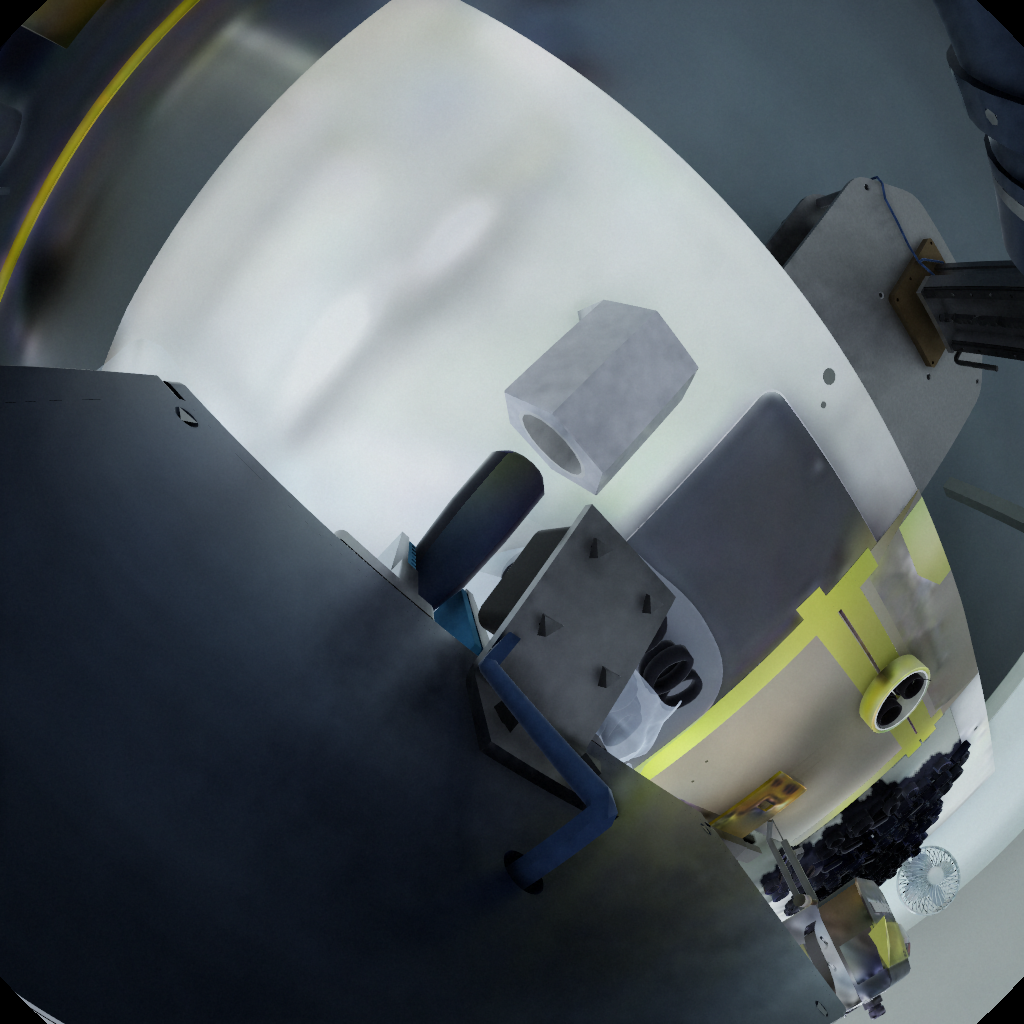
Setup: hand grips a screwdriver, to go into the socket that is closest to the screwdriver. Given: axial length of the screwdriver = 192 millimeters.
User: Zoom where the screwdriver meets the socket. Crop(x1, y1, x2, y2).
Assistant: crop(350, 320, 630, 600)
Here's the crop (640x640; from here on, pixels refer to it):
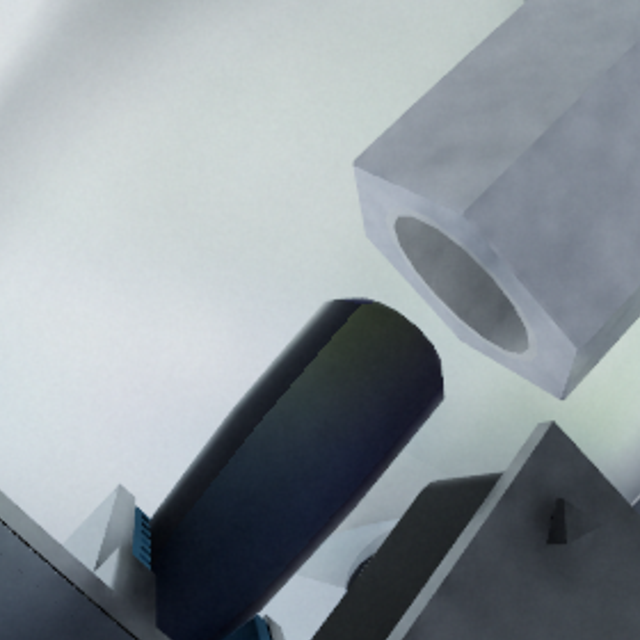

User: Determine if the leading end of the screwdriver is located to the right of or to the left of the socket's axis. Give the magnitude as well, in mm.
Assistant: left, 2 mm

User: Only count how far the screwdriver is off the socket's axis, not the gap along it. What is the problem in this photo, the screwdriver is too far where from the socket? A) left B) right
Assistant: A

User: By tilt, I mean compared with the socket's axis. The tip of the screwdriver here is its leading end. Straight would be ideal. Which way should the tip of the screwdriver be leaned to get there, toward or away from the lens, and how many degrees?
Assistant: Toward the lens, 12°

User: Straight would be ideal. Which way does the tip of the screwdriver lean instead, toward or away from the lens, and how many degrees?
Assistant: Away from the lens, 12°

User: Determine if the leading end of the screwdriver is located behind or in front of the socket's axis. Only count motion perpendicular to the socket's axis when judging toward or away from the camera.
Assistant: behind

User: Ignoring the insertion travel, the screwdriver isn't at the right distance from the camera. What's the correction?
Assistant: Bring it closer to the camera.
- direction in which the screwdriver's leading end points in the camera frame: [0.59, -0.73, 0.34]
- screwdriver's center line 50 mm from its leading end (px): (219, 555)
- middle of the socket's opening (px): (461, 286)
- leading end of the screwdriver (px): (397, 339)
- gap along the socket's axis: 14 mm
